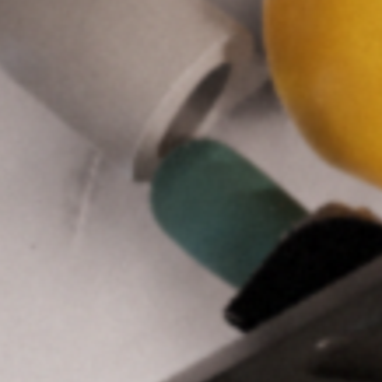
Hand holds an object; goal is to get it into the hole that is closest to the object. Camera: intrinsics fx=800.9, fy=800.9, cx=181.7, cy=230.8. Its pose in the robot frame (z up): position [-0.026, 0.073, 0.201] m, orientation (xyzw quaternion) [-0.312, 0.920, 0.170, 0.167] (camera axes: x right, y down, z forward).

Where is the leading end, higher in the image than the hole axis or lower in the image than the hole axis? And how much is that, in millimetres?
Lower, 12.9 mm

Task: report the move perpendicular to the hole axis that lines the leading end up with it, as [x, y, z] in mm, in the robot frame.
[0.0, -12.8, -2.7]

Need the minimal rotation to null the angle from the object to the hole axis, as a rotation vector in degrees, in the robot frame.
[0, -1, -1]

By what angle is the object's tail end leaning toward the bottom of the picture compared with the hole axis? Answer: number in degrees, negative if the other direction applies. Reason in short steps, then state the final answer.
Leading end at (164, 162)
20 mm back along its center line: (232, 218)
If it were straight, that would be at (232, 219)
The difference has a component of 0.0 px toward the bottom of the picture
At about 4.61 px/mm, that's 0.0 / 4.61 = 0.0 mm
Its tail end leans asin(0.0 / 20) = 0° that way
Answer: 0

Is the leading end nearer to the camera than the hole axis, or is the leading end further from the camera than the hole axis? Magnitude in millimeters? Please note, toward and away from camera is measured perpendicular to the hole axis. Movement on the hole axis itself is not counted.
Unclear from this view: probably between 8.0 mm nearer and 4.0 mm further. A closer look or another angle would help.

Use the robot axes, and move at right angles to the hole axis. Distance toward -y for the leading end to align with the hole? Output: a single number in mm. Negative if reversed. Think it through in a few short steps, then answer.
Move toward the bottom of the picture ≈ -12.9 mm, along [0.00, 0.94, 0.34]
Move further from the camera ≈ -1.8 mm, along [0.00, 0.34, -0.94]
y: -12.9 × 0.94 + -1.8 × 0.34 = -12.7 mm
Answer: 12.7

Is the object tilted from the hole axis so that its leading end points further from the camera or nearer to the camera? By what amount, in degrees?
Further, 2 degrees

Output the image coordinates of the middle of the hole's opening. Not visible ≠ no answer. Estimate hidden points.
(194, 111)

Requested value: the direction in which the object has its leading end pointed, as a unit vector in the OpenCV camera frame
[-0.74, -0.63, 0.23]

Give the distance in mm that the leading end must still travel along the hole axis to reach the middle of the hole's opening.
1.4 mm

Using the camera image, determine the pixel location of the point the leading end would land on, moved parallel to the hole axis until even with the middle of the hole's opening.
(159, 158)
